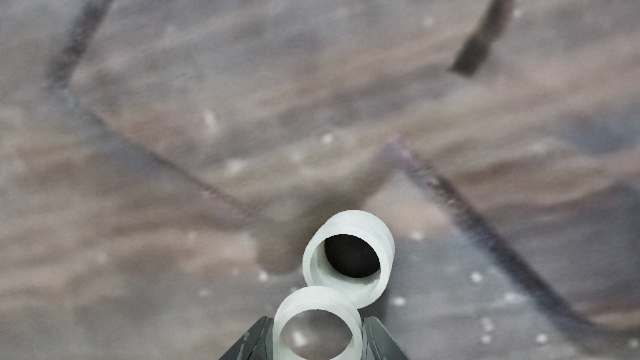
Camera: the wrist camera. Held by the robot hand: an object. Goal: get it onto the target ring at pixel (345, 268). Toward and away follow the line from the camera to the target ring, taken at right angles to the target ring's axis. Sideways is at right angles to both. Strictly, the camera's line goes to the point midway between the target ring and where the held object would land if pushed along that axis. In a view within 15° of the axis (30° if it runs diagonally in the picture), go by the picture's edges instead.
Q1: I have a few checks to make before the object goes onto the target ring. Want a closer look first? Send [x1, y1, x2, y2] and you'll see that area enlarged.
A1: [160, 120, 400, 360]
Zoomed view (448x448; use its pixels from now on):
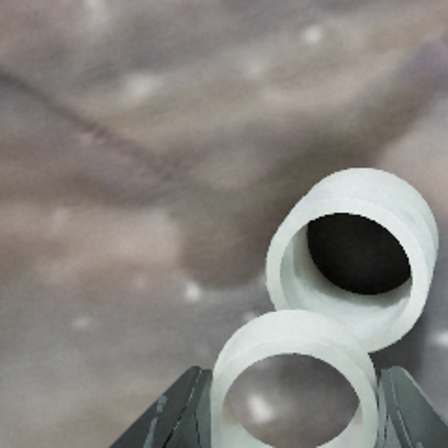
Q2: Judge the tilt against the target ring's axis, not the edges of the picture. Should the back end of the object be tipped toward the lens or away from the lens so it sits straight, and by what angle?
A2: Away from the lens, 6°
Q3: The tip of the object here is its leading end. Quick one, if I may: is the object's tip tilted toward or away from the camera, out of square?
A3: Away
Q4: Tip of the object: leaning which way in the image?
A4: Left
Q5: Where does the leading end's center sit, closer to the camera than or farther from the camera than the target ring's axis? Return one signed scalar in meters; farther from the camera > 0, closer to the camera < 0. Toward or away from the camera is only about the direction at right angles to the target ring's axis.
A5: 0.0154
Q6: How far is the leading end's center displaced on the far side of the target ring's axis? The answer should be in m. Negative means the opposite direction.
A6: 0.0154
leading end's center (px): (294, 387)
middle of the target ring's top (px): (345, 277)
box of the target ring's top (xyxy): [264, 197, 428, 355]
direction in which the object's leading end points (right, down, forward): [0.03, -0.16, 0.99]
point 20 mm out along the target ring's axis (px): (317, 336)
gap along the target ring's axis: 0.0032 m
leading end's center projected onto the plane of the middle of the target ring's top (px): (299, 377)
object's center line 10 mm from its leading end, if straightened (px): (278, 422)
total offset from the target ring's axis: 0.0154 m
